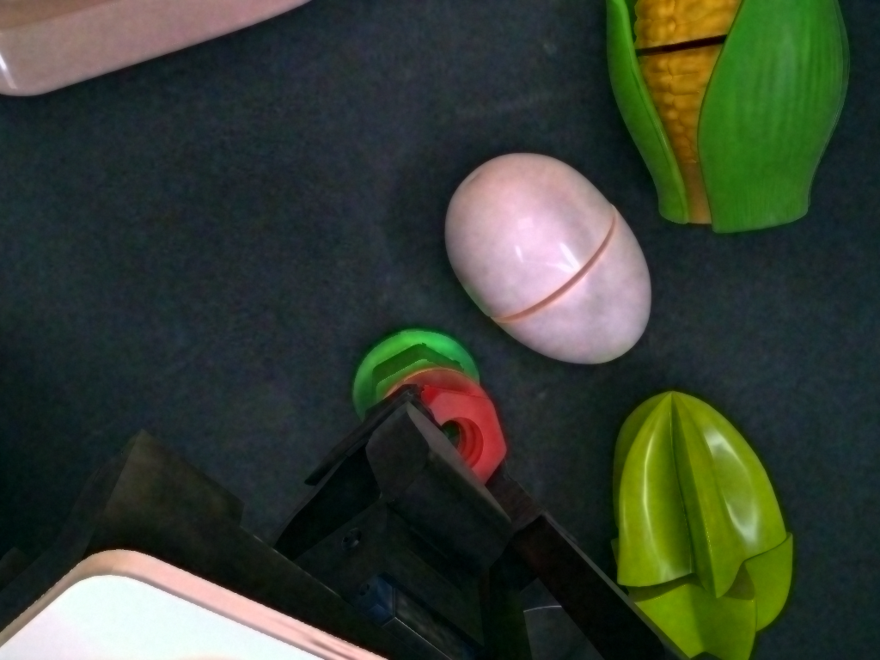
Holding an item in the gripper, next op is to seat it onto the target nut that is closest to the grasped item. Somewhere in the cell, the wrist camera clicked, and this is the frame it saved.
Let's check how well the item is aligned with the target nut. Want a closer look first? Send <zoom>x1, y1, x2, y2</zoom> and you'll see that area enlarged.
<zoom>290, 320, 540, 570</zoom>
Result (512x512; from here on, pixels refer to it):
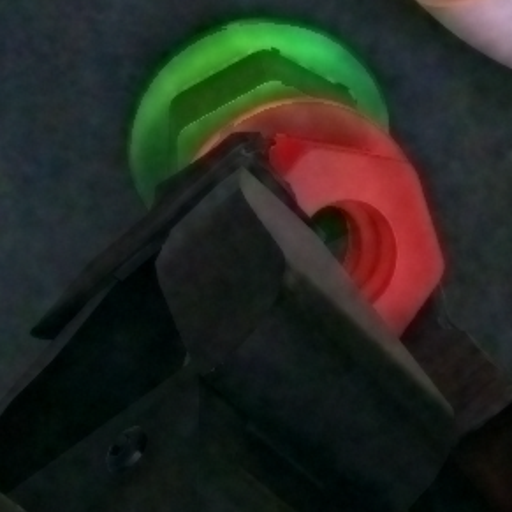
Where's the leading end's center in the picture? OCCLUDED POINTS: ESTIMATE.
(294, 240)
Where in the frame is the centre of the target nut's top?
(271, 181)
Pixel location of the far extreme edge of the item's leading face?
(344, 366)
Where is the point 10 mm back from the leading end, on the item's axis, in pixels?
(333, 253)
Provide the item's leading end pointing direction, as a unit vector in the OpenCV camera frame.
[-0.44, -0.04, 0.90]
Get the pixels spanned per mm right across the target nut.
8.1
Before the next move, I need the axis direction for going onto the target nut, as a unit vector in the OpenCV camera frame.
[-0.15, -0.35, 0.92]
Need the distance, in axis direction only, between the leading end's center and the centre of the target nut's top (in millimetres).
10.6 mm
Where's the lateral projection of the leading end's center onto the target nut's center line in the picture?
(282, 220)
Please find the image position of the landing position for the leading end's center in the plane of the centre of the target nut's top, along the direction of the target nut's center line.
(282, 200)
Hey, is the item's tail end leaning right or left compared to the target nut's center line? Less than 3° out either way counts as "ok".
Right
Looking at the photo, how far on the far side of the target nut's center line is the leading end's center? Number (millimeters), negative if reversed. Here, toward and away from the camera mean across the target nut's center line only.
3.0
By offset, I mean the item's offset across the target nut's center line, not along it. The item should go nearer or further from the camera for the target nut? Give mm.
Nearer, 3.0 mm.
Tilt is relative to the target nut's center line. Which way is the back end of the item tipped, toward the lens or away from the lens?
Toward the lens
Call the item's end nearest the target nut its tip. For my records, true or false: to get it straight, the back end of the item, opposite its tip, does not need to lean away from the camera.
False
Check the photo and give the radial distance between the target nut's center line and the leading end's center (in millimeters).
3.1 mm
